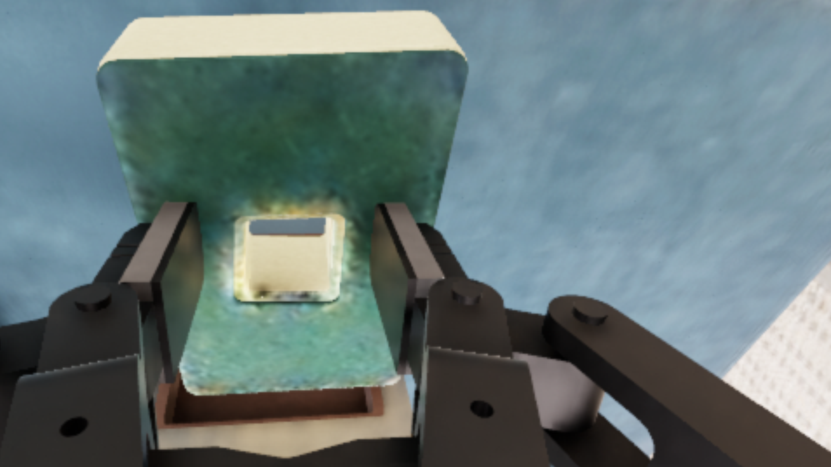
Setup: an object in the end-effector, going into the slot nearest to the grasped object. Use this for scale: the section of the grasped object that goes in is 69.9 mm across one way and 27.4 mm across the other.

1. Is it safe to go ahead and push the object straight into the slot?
Not yet. Move the object 8 mm left and 3 mm away from the camera. Then guide it straight in.
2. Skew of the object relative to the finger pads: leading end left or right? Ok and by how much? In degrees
right, 1°
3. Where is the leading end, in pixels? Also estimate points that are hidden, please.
(294, 358)
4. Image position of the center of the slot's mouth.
(271, 381)
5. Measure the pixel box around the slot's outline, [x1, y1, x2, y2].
[162, 345, 374, 424]
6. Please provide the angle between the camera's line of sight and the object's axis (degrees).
38°
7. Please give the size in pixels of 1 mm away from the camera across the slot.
2.3
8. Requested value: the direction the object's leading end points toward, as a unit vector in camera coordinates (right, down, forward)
[-0.05, 0.78, 0.63]
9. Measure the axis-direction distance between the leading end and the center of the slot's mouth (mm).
17 mm
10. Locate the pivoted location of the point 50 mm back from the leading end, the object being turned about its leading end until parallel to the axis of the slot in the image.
(294, 247)
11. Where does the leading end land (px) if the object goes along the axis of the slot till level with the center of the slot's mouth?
(294, 387)
